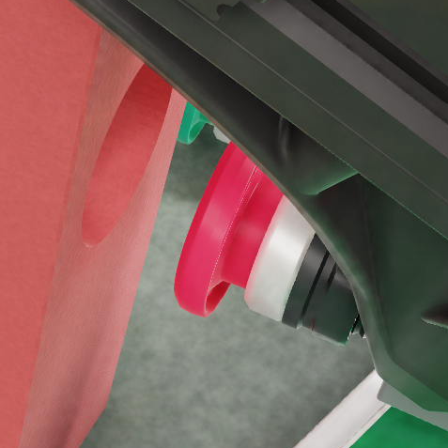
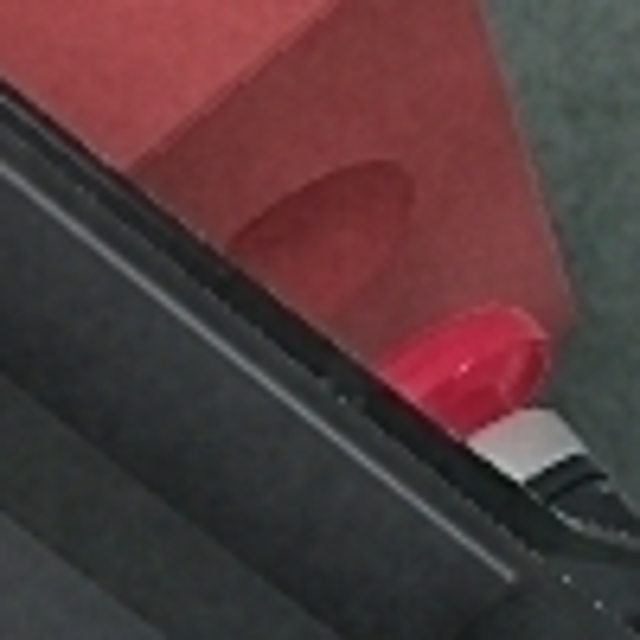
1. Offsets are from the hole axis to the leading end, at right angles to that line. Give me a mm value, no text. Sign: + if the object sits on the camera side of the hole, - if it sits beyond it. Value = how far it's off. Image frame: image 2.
-5.8

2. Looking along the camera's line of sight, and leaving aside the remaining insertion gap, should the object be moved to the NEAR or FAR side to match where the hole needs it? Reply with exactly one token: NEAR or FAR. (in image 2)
NEAR

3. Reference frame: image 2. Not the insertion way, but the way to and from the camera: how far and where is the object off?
5.8 mm too far from the camera
